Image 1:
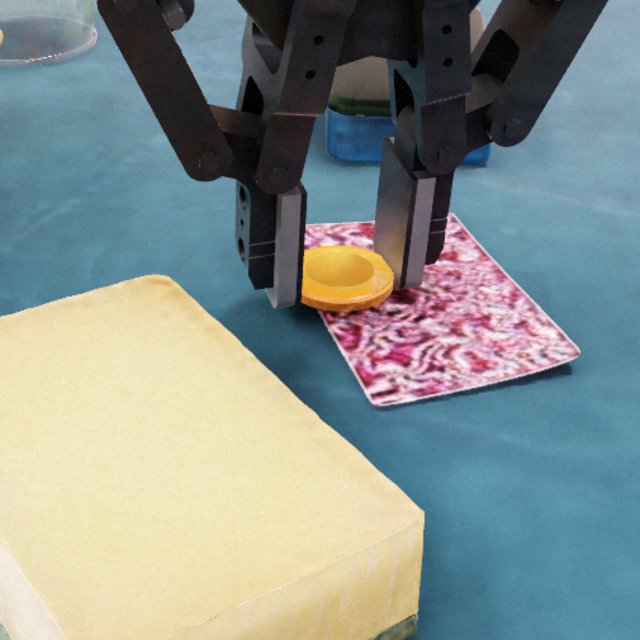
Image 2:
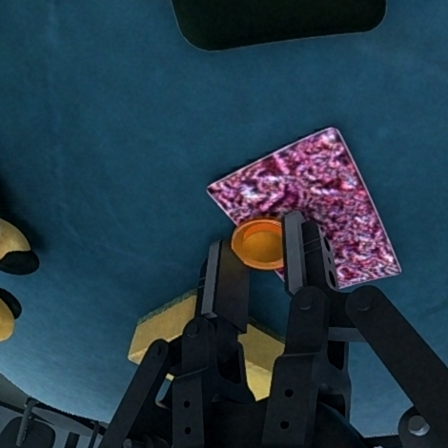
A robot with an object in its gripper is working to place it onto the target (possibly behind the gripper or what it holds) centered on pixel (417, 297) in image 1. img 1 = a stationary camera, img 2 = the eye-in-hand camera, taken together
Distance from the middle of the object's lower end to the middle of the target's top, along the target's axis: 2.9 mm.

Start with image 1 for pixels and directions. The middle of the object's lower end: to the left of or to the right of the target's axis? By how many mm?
21 mm left
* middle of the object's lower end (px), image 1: [339, 286]
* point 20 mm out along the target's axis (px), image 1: [420, 233]
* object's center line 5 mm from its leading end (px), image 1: [339, 270]
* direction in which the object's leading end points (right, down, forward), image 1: [-0.04, 0.91, 0.41]
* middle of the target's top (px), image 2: [315, 231]
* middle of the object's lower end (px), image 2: [266, 239]
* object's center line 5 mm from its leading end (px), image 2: [265, 247]
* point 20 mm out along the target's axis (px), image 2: [316, 265]
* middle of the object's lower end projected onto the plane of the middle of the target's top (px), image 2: [266, 235]
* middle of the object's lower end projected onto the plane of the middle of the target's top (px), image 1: [339, 295]
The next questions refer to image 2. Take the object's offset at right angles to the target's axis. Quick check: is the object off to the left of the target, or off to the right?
It's off to the left.
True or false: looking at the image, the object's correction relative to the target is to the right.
True
